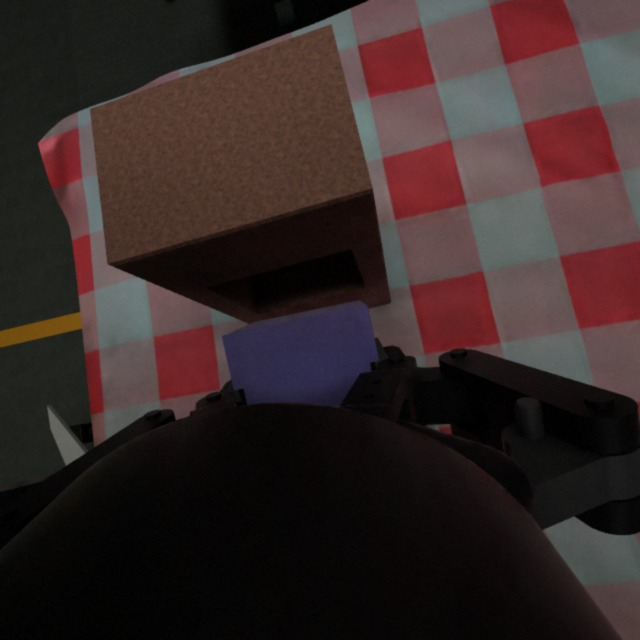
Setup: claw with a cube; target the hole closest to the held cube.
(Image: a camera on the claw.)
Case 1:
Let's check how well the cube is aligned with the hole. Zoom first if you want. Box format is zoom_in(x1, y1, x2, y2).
zoom_in(100, 180, 400, 480)
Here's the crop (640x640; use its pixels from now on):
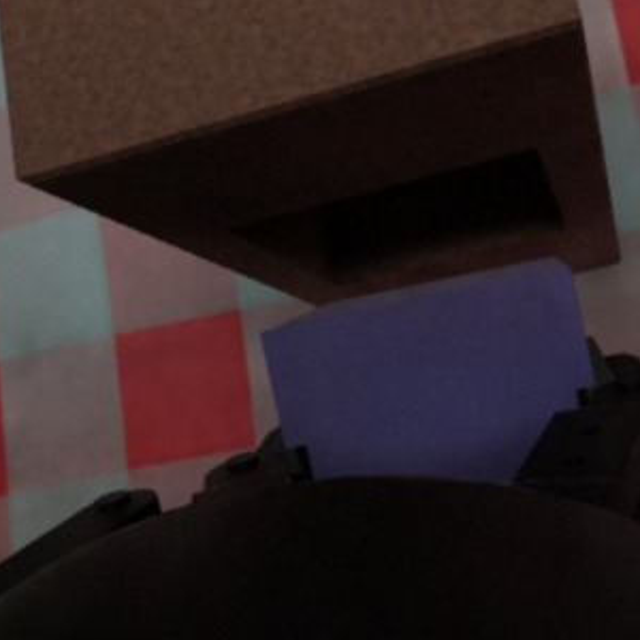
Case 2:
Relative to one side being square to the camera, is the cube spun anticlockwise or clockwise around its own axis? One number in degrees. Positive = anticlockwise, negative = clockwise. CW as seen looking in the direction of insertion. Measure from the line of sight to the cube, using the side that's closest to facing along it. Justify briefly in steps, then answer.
Across its leading end, its midline runs from (297, 314) to (561, 258)
Square to the camera, that would run from (294, 315) to (560, 258)
So it's rolled about 6° anticlockwise
Answer: 6
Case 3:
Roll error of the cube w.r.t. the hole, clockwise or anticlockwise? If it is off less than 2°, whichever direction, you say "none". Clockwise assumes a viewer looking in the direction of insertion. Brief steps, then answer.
Across its leading end, its midline runs from (297, 314) to (561, 258)
Matched to the hole, that would run from (300, 313) to (561, 258)
So it's rolled about 5° clockwise
Answer: clockwise
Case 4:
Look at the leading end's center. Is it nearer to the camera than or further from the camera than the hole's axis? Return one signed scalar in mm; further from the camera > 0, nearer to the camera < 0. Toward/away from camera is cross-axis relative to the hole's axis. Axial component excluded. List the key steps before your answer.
Leading end at (428, 286), hole at (418, 229)
Gap along the axis ≈ 12.4 mm
Pushed straight in, it lands at (415, 223)
Its miss has a component of 6.1 px nearer to the camera
Scale that way ≈ 1.48 px/mm
Offset = 6.1 / 1.48 = 4.1 mm
Answer: -4.1
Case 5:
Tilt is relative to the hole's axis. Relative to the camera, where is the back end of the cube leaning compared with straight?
Away from the camera
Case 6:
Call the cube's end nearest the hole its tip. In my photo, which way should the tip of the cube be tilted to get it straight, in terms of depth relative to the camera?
Away from the camera
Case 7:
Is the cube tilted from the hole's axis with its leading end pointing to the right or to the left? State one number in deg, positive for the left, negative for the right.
1
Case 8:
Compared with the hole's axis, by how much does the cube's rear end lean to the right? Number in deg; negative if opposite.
1
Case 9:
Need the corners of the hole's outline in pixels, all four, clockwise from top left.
(224, 230), (536, 146), (567, 228), (336, 287)
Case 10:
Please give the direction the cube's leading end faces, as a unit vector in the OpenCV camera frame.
[-0.21, -0.98, -0.06]
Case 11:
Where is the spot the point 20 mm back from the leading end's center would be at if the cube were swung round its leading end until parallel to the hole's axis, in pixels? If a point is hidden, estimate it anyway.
(449, 392)
